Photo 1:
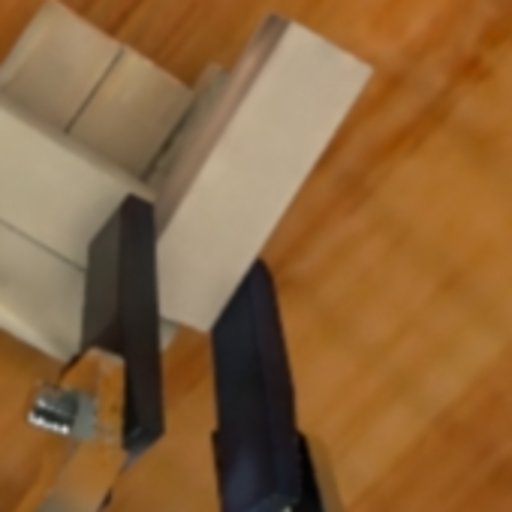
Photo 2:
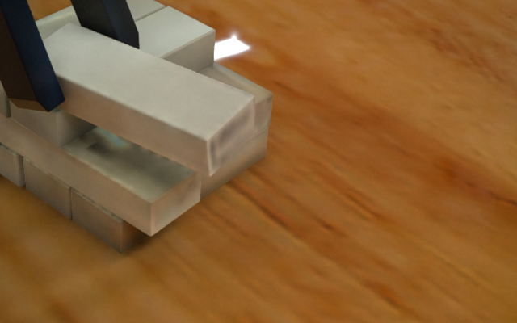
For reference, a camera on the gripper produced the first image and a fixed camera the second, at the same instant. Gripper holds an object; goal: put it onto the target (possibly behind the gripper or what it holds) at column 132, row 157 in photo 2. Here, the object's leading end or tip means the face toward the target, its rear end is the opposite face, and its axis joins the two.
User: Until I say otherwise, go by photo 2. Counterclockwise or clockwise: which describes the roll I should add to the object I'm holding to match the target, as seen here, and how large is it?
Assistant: Clockwise, 3°.
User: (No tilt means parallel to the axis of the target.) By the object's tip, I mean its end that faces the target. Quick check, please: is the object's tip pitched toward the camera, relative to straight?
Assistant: No
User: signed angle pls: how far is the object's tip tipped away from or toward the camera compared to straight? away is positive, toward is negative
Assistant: +3°
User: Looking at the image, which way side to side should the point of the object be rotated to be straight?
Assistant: Left
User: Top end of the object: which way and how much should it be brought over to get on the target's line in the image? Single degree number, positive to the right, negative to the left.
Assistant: 7°
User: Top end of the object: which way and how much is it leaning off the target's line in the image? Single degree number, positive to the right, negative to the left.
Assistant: -7°
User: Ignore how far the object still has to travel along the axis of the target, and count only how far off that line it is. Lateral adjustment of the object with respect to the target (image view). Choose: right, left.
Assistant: Left
